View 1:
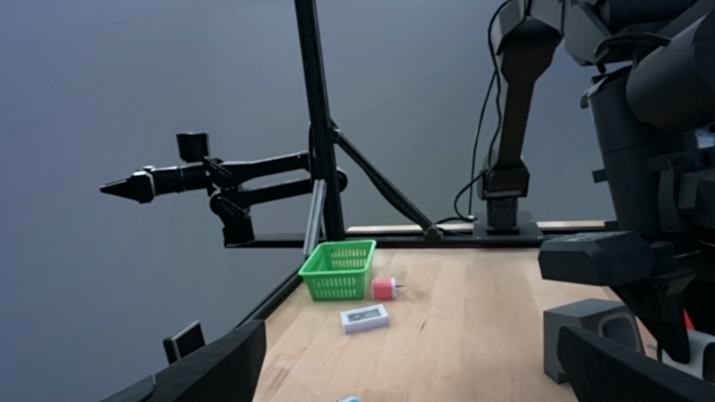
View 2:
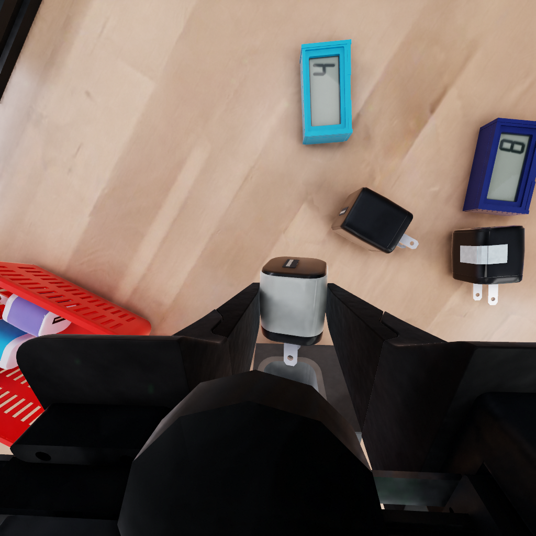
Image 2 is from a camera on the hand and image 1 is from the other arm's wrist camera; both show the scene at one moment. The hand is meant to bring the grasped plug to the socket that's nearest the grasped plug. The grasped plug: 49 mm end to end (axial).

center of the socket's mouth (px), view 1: (619, 337)
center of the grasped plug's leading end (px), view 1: (648, 337)
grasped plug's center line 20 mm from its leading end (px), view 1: (674, 346)
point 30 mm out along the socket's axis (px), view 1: (652, 344)
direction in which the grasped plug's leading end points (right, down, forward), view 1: [-0.23, 0.00, 0.97]
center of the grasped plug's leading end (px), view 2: (292, 356)
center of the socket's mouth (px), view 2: (289, 383)
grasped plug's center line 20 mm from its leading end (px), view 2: (293, 321)
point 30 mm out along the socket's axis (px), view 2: (292, 345)
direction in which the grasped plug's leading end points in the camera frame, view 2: [0.00, 0.96, 0.29]
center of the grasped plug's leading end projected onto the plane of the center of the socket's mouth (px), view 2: (290, 392)
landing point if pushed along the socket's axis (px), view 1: (617, 331)

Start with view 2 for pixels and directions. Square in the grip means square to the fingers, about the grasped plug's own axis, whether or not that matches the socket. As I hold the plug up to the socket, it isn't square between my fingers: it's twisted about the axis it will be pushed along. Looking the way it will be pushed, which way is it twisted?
Clockwise

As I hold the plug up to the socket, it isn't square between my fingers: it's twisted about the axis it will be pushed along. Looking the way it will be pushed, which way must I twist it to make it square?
Counterclockwise

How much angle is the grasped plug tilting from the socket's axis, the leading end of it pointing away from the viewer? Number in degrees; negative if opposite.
-10

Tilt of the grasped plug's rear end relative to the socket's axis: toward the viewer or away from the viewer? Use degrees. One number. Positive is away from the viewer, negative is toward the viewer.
10

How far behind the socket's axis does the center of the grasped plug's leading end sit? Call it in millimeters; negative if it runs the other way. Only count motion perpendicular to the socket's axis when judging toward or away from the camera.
-5.5

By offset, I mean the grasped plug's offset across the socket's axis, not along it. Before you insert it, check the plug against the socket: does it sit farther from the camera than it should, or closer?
Closer

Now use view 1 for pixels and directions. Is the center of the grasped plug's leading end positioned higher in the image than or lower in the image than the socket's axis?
higher

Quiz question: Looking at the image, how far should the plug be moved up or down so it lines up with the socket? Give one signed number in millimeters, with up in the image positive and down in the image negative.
-5.1 mm
